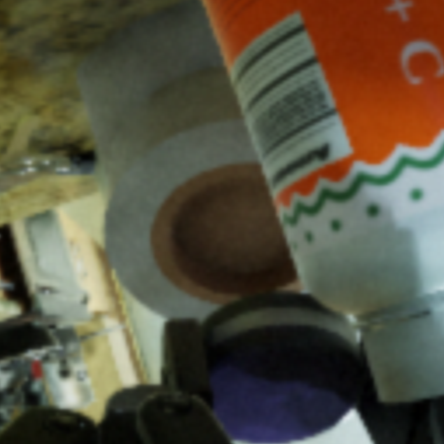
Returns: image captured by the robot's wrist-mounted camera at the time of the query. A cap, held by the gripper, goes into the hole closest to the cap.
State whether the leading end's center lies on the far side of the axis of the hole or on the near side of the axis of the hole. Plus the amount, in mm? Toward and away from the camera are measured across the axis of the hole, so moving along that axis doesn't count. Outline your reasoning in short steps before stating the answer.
Leading end at x=273, y=348, hole at x=246, y=240
Gap along the axis ≈ 31.7 mm
Pushed straight in, it lands at x=262, y=255
Its miss has a component of 16.6 px to the far side
Scale that way ≈ 2.84 px/mm
Offset = 16.6 / 2.84 = 5.8 mm
Answer: 5.8 mm to the far side

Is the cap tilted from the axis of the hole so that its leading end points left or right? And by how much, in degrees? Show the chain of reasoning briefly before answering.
Leading end at x=273, y=348
10 mm back along its center line: x=277, y=383
If it were straight, that would be at x=276, y=382
The difference has a component of 0.4 px right
At about 4.45 px/mm, that's 0.4 / 4.45 = 0.1 mm
Its tail end leans asin(0.1 / 10) = 1° that way, so its leading end points left
Answer: 1° left

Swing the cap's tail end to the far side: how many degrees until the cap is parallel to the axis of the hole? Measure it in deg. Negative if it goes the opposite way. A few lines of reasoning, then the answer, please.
If it were straight, the cap would be seen about 50° from end-on
It's seen about 51° from end-on
Its tail end leans 51 - 50 = 1° to the far side, so its leading end points to the near side
Answer: -1
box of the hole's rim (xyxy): [167, 177, 324, 295]
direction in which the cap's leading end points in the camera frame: [0.02, -0.70, 0.71]
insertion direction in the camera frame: [0.03, -0.70, 0.72]
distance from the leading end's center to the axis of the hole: 6.9 mm
